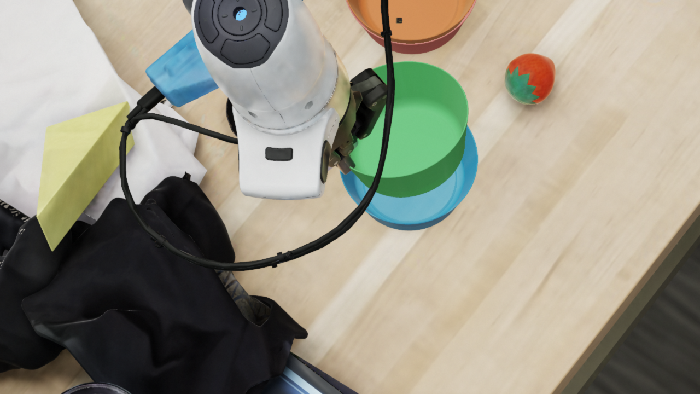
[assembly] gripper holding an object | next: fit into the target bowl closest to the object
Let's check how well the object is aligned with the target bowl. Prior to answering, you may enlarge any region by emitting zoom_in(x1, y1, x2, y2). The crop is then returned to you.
zoom_in(290, 40, 550, 300)
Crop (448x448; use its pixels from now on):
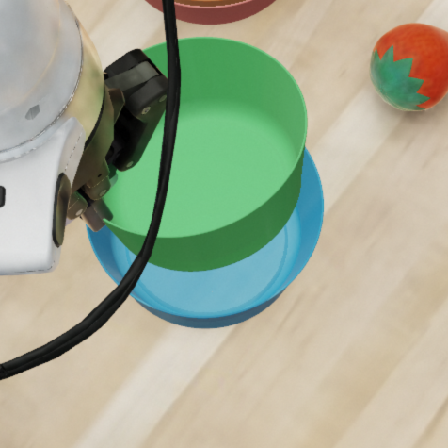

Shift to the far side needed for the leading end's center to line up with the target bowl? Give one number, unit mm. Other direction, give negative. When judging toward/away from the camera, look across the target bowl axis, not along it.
7.1

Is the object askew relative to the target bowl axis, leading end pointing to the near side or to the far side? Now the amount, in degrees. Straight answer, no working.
Near side, 14°

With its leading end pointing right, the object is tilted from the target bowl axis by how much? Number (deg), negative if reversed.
9

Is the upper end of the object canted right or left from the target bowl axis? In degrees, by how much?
Left, 9°

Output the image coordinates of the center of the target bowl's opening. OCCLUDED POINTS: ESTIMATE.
(203, 206)

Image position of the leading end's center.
(204, 192)

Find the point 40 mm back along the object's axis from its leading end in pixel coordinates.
(188, 144)

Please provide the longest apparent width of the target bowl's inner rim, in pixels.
234 px

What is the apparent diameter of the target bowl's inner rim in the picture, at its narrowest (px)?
216 px

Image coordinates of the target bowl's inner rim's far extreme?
(196, 98)

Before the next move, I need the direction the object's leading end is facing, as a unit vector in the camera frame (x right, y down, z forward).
[0.21, 0.56, 0.80]

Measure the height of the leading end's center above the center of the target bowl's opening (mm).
35.1 mm

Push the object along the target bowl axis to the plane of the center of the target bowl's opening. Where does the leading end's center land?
(206, 219)

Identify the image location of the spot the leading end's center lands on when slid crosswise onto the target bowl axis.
(201, 179)

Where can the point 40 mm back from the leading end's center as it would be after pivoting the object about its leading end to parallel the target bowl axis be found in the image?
(202, 161)
